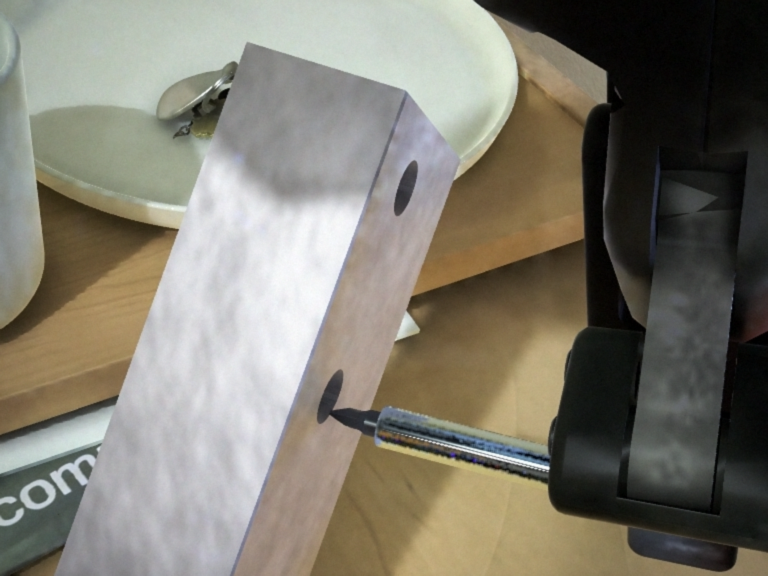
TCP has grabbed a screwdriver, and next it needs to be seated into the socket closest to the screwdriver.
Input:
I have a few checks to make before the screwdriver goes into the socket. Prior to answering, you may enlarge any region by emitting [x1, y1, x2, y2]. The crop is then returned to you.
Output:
[240, 300, 440, 500]
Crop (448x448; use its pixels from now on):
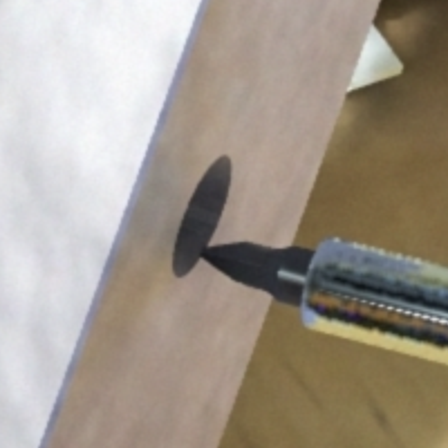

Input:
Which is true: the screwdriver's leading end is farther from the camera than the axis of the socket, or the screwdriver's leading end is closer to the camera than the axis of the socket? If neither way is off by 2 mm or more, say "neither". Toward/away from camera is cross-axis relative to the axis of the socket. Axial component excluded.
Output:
neither

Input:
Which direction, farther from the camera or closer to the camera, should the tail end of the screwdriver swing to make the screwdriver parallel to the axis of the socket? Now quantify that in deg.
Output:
Farther, 3°

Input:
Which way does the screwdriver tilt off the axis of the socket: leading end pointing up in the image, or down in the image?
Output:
Down

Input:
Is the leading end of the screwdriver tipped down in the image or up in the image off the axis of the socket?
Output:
Down
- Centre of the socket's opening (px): [202, 216]
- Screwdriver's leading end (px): [201, 252]
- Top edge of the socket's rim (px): [227, 155]
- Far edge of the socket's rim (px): [218, 223]
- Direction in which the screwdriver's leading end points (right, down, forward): [-0.94, -0.20, 0.28]
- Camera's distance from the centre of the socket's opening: 22.5 cm
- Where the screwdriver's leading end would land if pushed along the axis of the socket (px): [189, 247]
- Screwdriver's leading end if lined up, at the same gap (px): [214, 221]
